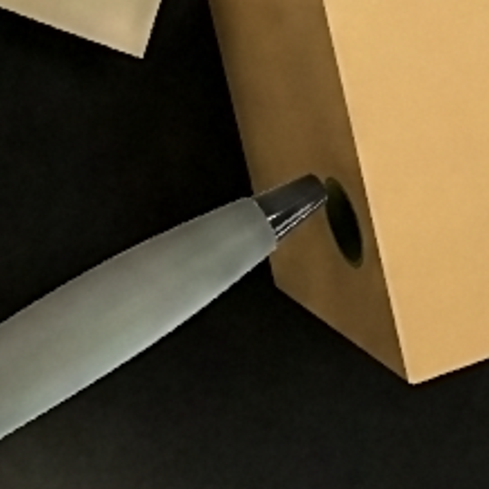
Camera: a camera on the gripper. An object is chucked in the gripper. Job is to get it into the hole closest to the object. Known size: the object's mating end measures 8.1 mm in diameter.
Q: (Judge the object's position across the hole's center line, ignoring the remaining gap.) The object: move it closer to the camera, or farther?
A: Farther
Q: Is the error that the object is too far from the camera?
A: No
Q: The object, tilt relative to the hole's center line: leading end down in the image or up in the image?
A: up
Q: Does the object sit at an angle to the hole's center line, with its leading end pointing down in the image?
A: no
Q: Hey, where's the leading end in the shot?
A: [319, 186]
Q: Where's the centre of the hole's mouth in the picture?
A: [342, 222]
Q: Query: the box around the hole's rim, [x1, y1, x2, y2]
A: [325, 182, 361, 262]
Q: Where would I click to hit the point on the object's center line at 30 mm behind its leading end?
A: [99, 320]
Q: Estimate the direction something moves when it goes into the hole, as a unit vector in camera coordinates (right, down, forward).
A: [0.94, -0.26, 0.24]
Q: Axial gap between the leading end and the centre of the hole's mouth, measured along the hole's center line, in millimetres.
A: 2.8 mm
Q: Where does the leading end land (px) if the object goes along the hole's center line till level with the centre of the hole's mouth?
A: [340, 180]
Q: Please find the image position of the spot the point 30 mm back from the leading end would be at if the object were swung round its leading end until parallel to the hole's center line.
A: [74, 261]
